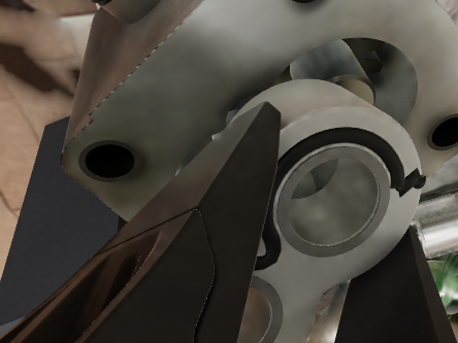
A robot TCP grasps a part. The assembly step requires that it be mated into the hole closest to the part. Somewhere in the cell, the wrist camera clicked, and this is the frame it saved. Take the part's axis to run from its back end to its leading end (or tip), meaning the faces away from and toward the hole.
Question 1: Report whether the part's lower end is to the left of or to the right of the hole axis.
Left
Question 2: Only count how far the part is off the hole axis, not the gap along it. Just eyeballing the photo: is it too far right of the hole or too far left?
It's too far left.
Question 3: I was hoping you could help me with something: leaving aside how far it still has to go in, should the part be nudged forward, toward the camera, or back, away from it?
forward
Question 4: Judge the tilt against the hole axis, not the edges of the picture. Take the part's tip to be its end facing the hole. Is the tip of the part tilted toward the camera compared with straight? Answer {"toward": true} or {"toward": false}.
{"toward": false}
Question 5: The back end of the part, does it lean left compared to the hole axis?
No
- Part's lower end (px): [253, 210]
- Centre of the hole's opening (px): [294, 146]
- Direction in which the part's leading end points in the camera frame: [-0.31, -0.29, 0.90]
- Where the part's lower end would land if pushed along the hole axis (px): [244, 164]
